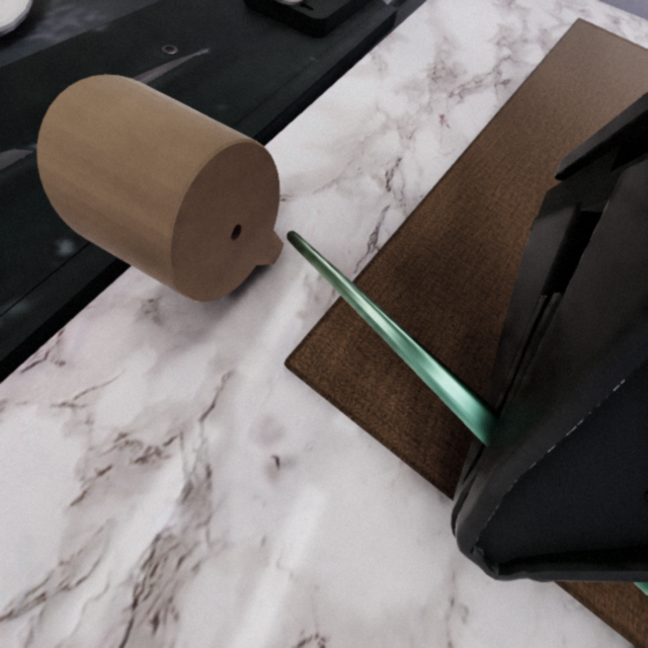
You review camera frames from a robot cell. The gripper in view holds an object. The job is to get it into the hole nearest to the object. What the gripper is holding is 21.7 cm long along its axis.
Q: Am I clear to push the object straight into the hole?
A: No. Tilt the object's rear end 14 deg up in the image and 6 deg farther from the camera, pivoting on its leading end. Move the object 6.6 mm down in the image and 3.1 mm farther from the camera. Then slide it straight in.

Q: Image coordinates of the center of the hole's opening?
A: (236, 232)

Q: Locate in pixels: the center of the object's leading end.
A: (288, 232)

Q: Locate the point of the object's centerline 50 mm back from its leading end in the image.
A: (430, 368)

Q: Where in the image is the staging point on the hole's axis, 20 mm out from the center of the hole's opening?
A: (295, 265)

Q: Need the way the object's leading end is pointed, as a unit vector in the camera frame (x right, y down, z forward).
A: [-0.70, -0.70, 0.13]

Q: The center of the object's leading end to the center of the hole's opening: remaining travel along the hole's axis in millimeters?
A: 15.2 mm

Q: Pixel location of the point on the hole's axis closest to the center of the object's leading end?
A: (281, 257)

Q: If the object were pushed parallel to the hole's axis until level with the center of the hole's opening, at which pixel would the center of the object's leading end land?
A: (240, 207)

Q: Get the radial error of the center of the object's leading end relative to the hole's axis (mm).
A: 7.3 mm
